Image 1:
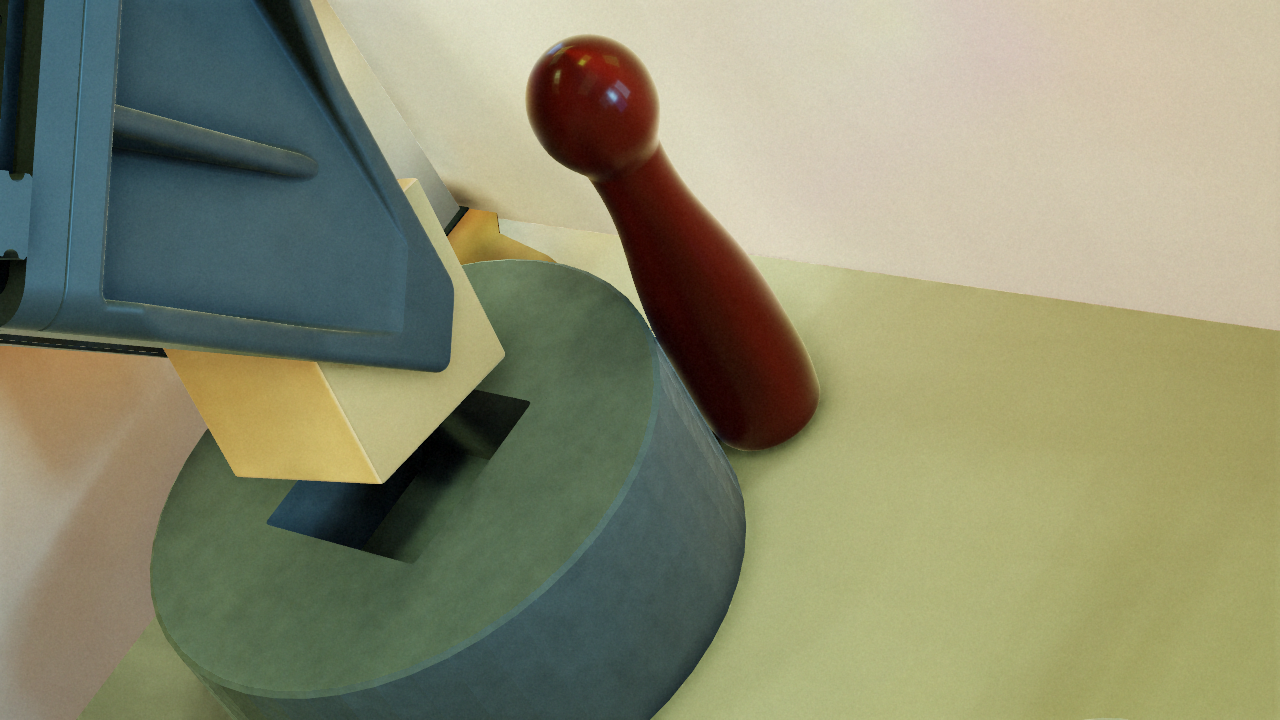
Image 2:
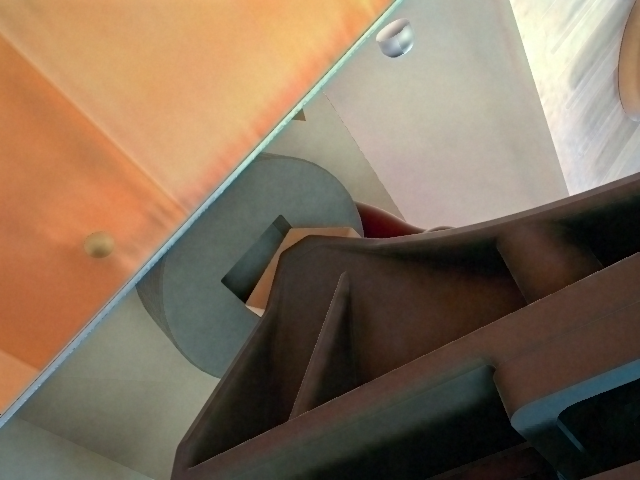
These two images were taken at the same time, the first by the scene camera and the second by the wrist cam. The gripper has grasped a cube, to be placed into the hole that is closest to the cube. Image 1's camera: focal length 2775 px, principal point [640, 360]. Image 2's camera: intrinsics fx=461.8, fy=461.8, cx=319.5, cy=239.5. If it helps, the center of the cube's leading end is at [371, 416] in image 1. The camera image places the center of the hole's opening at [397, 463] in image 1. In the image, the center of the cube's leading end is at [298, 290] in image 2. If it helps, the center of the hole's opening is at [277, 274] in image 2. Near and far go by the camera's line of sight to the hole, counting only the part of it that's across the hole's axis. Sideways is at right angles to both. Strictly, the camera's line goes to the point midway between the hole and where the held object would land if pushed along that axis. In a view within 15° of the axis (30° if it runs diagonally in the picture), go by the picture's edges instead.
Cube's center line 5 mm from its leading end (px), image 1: [355, 387]
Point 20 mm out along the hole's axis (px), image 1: [329, 368]
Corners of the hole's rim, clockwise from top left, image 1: [382, 369], [532, 401], [413, 564], [264, 523]
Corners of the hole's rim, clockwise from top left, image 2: [280, 213], [326, 268], [274, 331], [219, 281]
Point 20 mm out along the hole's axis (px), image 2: [310, 292]
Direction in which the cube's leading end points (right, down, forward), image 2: [-0.63, -0.01, 0.78]
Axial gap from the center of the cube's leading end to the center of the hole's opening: 11 mm
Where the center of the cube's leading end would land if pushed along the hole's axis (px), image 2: [281, 279]
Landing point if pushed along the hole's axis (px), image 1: [408, 469]

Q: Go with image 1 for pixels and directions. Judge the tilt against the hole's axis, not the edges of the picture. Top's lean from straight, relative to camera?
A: 11° away from the camera.

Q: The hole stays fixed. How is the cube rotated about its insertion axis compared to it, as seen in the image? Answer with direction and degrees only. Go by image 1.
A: counterclockwise 5 degrees

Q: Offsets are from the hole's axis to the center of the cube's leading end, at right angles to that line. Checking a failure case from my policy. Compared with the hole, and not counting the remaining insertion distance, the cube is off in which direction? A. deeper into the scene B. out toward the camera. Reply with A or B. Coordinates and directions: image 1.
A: B

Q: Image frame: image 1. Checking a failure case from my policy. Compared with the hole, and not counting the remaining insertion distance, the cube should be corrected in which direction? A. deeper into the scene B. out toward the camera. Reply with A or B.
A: A

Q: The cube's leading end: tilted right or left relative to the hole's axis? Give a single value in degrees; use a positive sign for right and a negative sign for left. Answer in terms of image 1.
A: -7

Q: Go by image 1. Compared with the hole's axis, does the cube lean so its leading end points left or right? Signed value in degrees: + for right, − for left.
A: -7

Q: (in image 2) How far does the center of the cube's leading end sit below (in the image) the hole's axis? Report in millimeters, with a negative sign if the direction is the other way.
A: 1

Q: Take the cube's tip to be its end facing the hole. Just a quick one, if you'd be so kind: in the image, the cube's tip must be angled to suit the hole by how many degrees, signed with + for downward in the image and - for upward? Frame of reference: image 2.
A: -12°
